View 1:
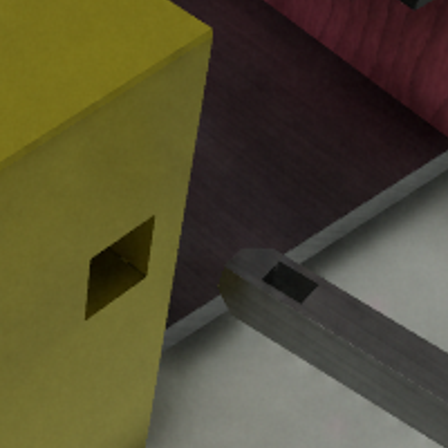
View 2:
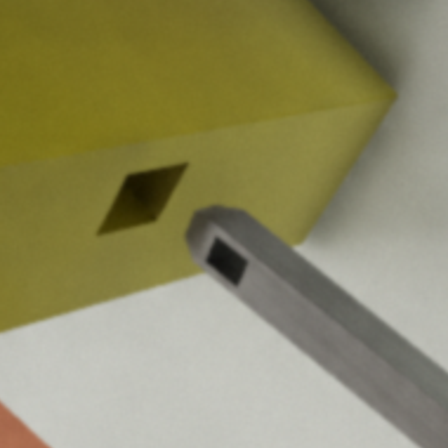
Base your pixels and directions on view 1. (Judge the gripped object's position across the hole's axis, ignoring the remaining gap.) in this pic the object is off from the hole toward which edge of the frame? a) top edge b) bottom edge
a
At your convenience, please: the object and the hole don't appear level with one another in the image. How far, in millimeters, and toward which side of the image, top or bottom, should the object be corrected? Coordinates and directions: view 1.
Toward the bottom, 9.5 mm
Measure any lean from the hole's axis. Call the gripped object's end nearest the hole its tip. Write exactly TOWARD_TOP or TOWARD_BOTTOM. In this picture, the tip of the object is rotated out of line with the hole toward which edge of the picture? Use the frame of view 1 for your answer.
TOWARD_BOTTOM
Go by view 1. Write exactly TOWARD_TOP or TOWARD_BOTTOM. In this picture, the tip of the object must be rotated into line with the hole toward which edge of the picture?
TOWARD_TOP
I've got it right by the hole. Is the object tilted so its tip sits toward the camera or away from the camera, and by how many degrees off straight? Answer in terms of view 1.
Tip toward the camera, 8°
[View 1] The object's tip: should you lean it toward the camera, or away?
away
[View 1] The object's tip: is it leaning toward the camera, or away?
toward
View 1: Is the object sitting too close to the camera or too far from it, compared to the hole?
Too far
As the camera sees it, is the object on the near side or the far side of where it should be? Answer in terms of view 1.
the far side
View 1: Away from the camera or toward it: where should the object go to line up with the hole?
Toward it
